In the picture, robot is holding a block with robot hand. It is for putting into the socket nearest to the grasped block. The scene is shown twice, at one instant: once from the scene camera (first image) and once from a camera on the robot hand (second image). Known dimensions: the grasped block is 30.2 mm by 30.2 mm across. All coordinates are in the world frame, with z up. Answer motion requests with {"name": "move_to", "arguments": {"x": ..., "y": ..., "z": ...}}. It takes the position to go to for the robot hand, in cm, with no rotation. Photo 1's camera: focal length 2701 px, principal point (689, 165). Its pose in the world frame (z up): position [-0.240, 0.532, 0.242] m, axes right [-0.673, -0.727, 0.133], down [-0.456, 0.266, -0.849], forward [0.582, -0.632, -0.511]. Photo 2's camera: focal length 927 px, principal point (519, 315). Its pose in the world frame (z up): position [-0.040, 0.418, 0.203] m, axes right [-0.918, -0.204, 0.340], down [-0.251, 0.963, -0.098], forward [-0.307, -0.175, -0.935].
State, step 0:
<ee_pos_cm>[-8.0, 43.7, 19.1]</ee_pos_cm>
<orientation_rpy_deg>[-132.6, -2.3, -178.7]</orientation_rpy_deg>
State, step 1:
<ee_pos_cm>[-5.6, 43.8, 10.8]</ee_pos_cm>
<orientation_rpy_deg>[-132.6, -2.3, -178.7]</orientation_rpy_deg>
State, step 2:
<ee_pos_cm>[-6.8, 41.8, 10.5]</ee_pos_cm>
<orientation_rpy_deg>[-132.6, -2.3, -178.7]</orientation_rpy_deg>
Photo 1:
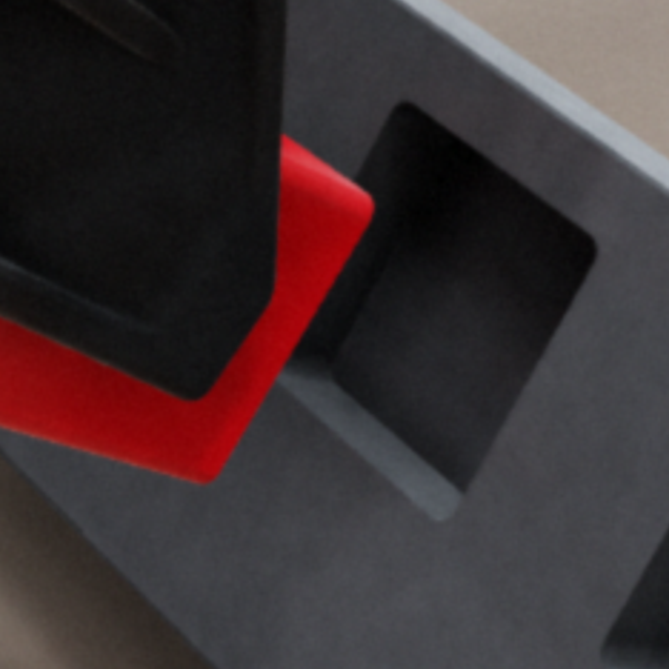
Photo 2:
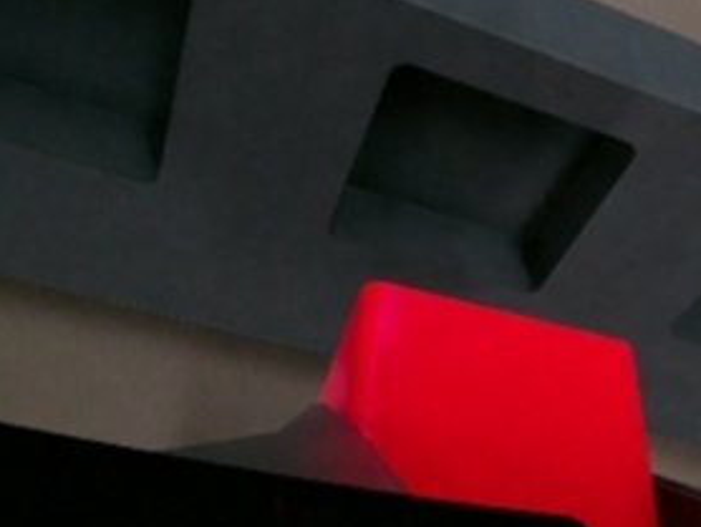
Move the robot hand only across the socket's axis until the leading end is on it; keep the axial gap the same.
{"name": "move_to", "arguments": {"x": -6.8, "y": 41.7, "z": 10.7}}

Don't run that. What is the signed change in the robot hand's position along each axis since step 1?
[-1.2, -2.0, -0.3]

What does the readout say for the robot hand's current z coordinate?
10.5 cm

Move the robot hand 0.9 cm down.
{"name": "move_to", "arguments": {"x": -6.8, "y": 41.8, "z": 9.6}}
